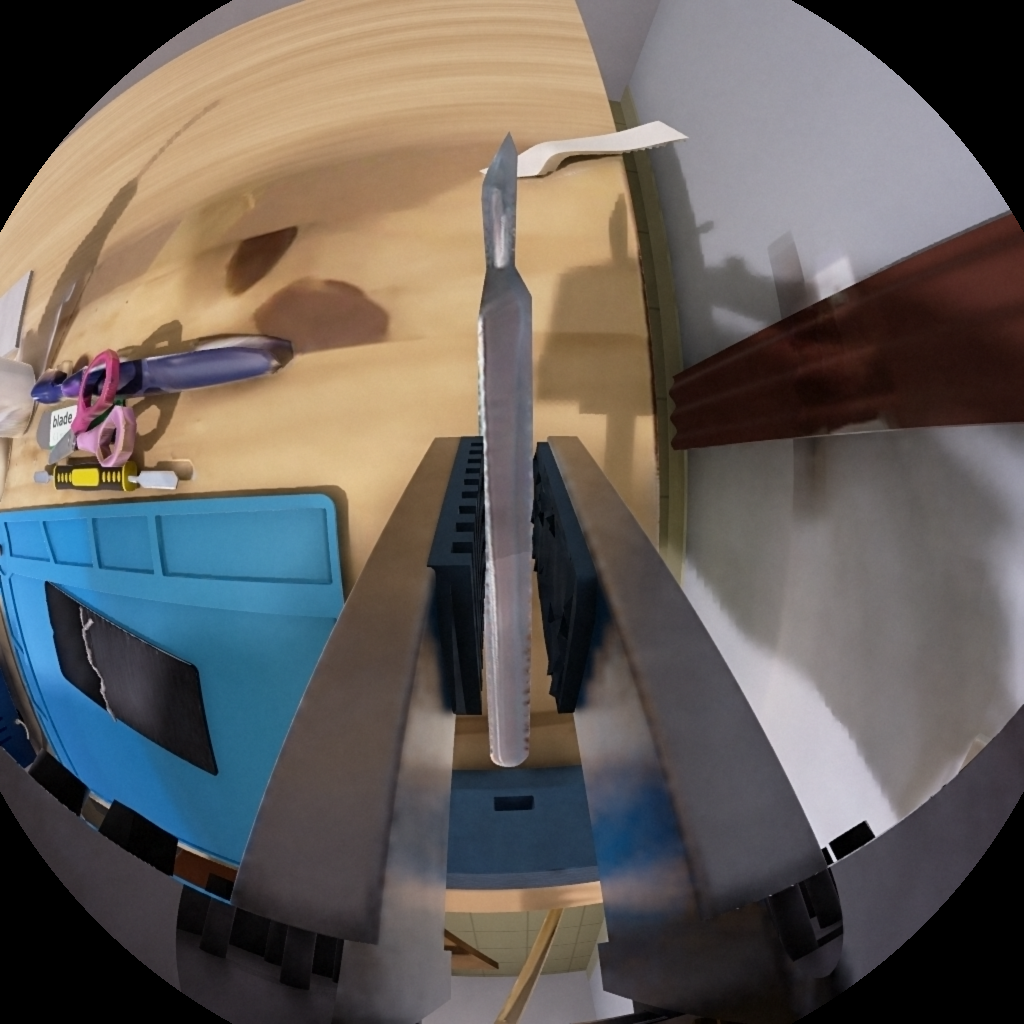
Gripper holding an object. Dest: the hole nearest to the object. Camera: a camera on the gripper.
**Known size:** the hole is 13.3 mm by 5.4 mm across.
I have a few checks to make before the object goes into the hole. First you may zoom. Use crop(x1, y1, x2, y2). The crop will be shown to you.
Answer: crop(370, 660, 580, 870)
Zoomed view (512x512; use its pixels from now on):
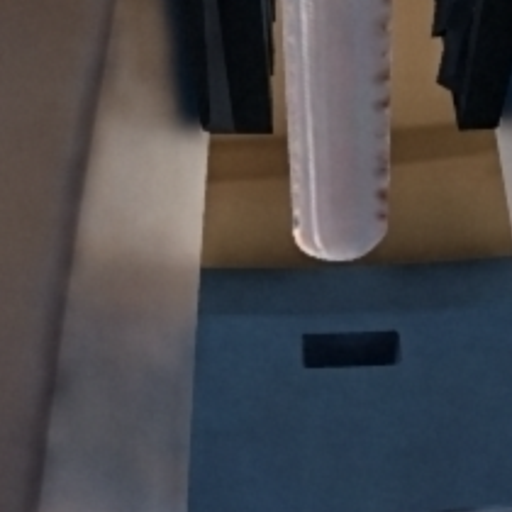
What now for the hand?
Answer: Swing the object's back end 14.1° towards the camera, pivoting on its leading end. Shift the object 1.5 mm right and 1.7 mm away from the camera. Then slide it straight in.
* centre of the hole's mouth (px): (350, 349)
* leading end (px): (337, 256)
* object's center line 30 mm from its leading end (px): (334, 41)
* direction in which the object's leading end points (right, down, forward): [0.01, 0.98, 0.20]
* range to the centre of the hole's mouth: 14.2 cm
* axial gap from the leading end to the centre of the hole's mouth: 32.0 mm
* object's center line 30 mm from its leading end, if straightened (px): (335, 96)
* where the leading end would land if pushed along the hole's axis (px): (339, 360)
